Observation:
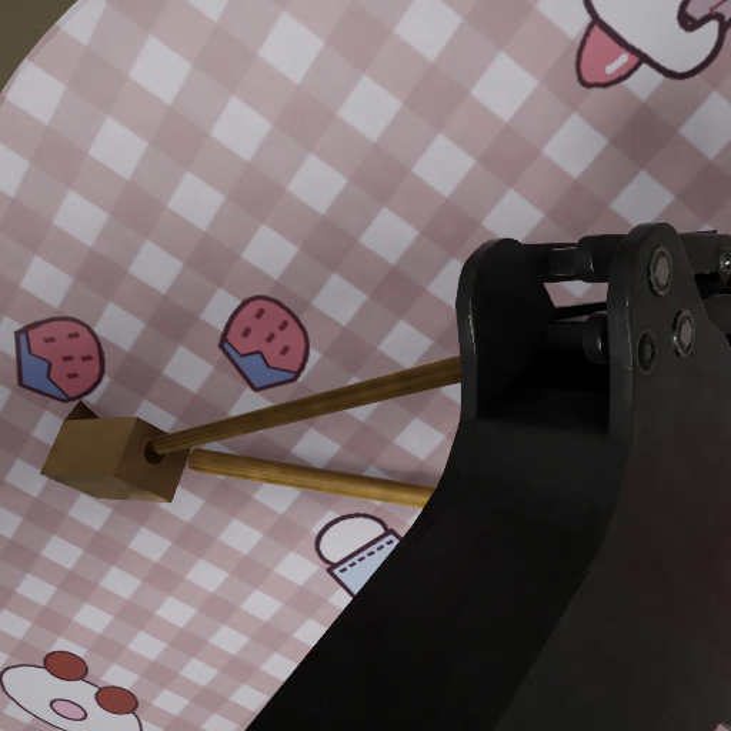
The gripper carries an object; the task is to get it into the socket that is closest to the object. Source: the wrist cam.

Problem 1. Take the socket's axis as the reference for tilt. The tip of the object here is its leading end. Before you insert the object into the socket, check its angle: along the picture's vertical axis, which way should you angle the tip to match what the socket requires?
Up
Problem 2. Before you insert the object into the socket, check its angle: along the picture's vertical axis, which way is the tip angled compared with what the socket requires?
Down
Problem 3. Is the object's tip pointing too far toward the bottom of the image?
Yes
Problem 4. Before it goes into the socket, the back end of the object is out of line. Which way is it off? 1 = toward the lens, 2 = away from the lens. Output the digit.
2
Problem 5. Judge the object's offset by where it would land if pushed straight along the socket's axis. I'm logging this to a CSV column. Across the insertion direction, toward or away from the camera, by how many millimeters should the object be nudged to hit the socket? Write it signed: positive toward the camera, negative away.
-1
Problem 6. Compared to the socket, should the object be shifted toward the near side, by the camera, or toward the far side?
Toward the far side, 1 mm.
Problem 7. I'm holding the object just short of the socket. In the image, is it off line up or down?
up
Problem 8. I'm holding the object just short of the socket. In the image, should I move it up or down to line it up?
down
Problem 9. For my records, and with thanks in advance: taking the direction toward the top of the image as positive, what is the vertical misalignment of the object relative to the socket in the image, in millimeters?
+2 mm
